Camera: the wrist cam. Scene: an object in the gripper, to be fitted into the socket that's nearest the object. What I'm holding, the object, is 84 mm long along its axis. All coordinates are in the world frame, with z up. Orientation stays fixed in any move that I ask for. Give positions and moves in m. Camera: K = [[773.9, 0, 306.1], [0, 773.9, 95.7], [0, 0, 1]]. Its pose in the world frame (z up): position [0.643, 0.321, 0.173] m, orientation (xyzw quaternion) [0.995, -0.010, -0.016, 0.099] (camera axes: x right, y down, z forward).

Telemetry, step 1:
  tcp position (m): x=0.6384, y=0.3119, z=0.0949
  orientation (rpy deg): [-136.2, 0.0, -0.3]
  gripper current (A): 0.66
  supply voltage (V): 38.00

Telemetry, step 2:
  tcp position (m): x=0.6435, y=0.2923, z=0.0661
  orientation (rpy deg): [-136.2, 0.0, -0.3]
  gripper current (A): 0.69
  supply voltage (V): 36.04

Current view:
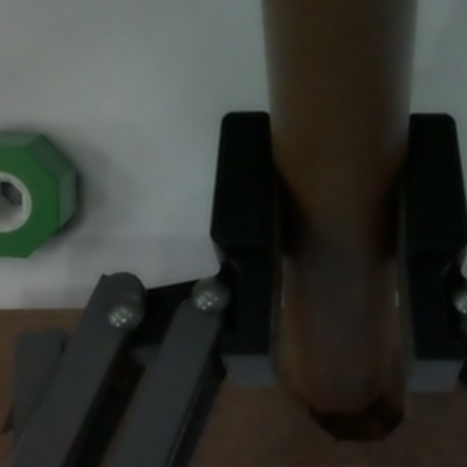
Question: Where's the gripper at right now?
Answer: x=0.6435, y=0.2923, z=0.0661

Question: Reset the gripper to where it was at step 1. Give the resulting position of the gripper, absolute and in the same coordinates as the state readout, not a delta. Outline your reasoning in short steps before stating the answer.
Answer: Now at x=0.6435, y=0.2923, z=0.0661
Move by x=-0.0051, y=0.0196, z=0.0288
x: 0.6435 - 0.0051 = 0.6384
y: 0.2923 + 0.0196 = 0.3119
z: 0.0661 + 0.0288 = 0.0949
Answer: x=0.6384, y=0.3119, z=0.0949

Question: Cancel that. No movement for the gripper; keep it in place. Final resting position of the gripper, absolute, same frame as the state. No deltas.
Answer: x=0.6435, y=0.2923, z=0.0661
